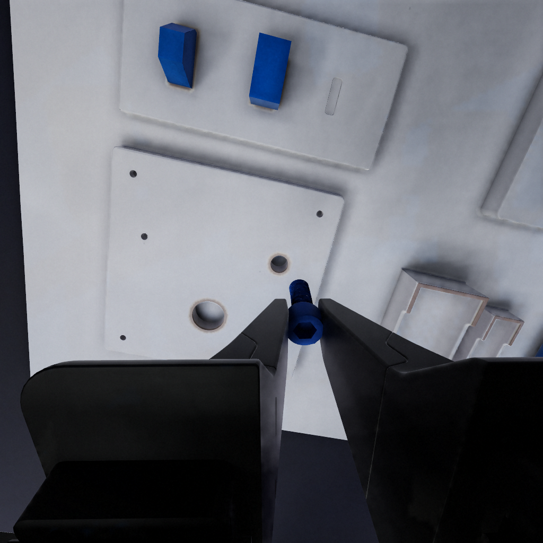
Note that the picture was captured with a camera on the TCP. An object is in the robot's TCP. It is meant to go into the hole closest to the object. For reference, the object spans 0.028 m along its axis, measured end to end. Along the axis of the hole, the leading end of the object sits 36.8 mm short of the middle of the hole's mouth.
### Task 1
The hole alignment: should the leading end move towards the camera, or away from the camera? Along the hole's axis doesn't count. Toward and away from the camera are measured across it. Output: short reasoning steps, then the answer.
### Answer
Leading end at (298, 287), hole at (279, 264)
Gap along the axis ≈ 36.8 mm
Pushed straight in, it lands at (292, 258)
Its miss has a component of 3.2 px towards the camera
Scale that way ≈ 1.83 px/mm
Offset = 3.2 / 1.83 = 1.7 mm
Answer: Away
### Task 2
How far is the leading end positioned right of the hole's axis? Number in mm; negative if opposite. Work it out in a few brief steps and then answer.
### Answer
Leading end at (298, 287), hole at (279, 264)
Gap along the axis ≈ 36.8 mm
Pushed straight in, it lands at (292, 258)
Its miss has a component of 13.9 px right
Scale that way ≈ 1.94 px/mm
Offset = 13.9 / 1.94 = 7.2 mm
Answer: 7.2
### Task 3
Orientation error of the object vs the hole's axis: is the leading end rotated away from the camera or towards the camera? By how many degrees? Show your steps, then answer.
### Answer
If it were straight, the object would be seen about 24° from end-on
It's seen about 30° from end-on
Its tail end leans 30 - 24 = 6° away from the camera, so its leading end points towards the camera
Answer: 6° towards
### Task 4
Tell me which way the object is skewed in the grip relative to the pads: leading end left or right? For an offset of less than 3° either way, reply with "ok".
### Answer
ok
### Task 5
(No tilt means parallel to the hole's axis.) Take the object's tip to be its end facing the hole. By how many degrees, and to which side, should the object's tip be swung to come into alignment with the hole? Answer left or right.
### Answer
2 degrees, left
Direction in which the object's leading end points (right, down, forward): [0.01, -0.45, 0.89]
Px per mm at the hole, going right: 1.9
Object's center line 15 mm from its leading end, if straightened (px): (302, 303)
